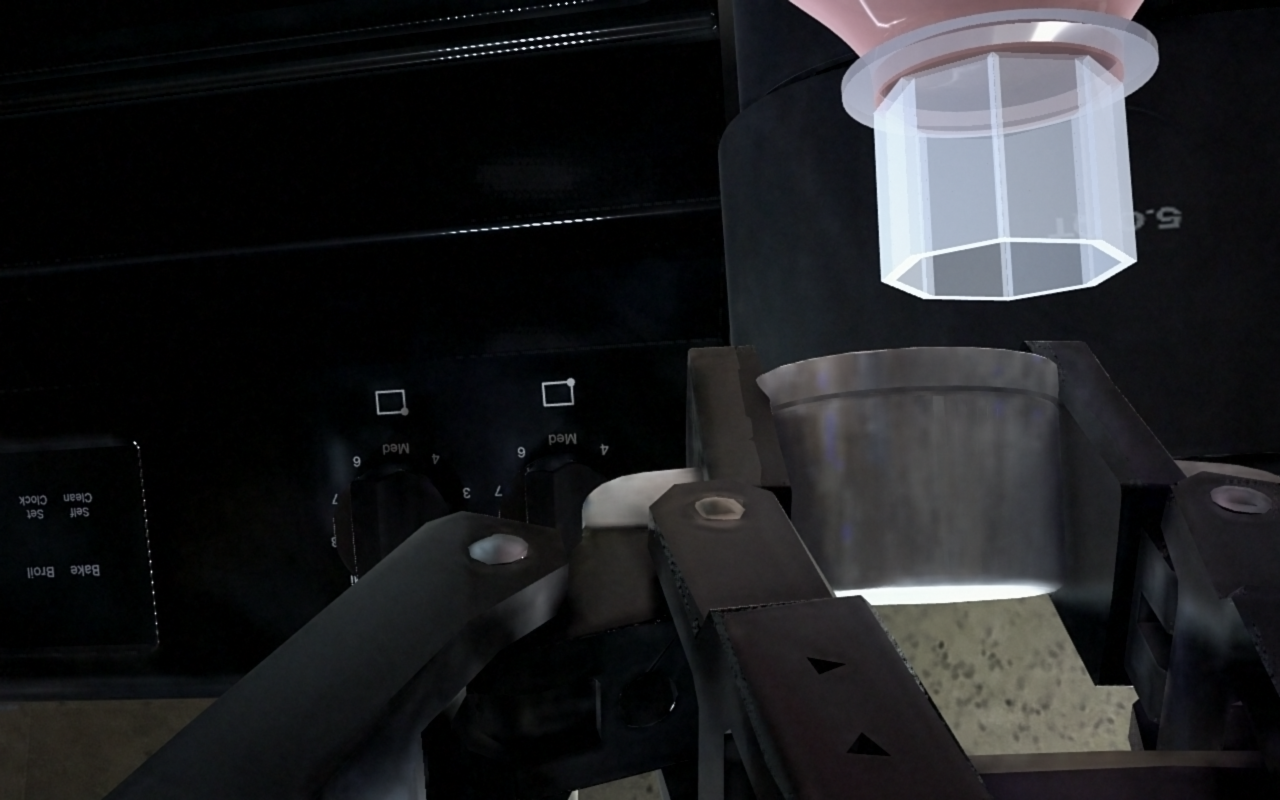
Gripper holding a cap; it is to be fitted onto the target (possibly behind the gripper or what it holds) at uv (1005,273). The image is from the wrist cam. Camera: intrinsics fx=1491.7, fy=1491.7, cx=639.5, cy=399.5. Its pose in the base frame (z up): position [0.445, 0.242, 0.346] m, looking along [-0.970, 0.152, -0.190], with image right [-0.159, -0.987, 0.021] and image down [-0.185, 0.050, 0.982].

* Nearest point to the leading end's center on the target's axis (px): (1012, 373)
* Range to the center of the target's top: 16.6 cm
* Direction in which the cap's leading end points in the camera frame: [-0.03, -0.98, 0.20]

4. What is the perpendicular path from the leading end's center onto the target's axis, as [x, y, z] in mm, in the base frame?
[-1.8, -11.6, 0.0]
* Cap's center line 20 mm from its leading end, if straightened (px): (911, 564)
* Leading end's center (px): (901, 375)
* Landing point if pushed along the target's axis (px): (895, 275)
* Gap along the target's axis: 0.011 m
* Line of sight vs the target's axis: 75 degrees
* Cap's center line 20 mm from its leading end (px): (913, 563)
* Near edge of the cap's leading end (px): (893, 341)

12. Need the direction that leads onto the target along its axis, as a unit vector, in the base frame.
[0.00, 0.00, -1.00]

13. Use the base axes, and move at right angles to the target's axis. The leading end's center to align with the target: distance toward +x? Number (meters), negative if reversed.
-0.002

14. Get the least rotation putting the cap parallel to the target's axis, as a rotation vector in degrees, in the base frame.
[-1, 0, 0]
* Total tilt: 1 degree
